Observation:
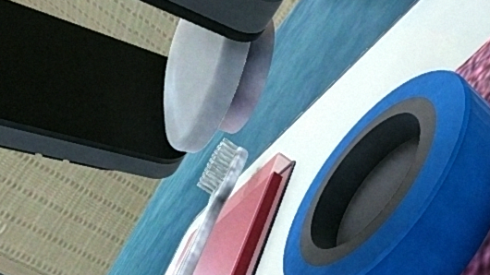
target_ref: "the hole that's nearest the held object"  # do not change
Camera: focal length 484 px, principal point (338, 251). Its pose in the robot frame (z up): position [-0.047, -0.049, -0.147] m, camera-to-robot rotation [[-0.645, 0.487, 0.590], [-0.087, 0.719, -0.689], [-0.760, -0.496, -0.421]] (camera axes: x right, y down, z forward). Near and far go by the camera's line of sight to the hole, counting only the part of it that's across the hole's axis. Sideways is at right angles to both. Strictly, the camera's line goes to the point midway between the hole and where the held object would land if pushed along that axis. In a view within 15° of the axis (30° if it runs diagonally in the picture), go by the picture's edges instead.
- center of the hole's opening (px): (360, 179)
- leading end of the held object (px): (246, 74)
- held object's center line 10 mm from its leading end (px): (184, 49)
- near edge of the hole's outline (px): (388, 202)
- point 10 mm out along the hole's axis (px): (319, 148)
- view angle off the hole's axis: 68 deg
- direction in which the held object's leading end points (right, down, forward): [0.82, 0.18, 0.54]
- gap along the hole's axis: 27 mm
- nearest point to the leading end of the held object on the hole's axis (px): (237, 86)
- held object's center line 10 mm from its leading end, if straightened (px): (191, 32)
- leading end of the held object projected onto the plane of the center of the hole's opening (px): (371, 171)

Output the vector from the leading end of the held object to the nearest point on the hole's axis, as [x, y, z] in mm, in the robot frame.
[3.2, -0.6, 0.0]

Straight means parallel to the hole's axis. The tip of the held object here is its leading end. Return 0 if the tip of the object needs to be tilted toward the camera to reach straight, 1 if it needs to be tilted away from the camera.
0

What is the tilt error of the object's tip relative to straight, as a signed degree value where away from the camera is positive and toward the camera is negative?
+13°

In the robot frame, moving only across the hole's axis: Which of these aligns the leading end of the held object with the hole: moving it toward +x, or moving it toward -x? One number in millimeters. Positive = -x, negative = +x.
-3

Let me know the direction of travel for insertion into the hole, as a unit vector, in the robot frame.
[0.00, 0.00, -1.00]

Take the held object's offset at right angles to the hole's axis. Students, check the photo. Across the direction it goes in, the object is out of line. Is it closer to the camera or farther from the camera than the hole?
Closer

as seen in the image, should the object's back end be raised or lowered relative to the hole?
it should be raised.
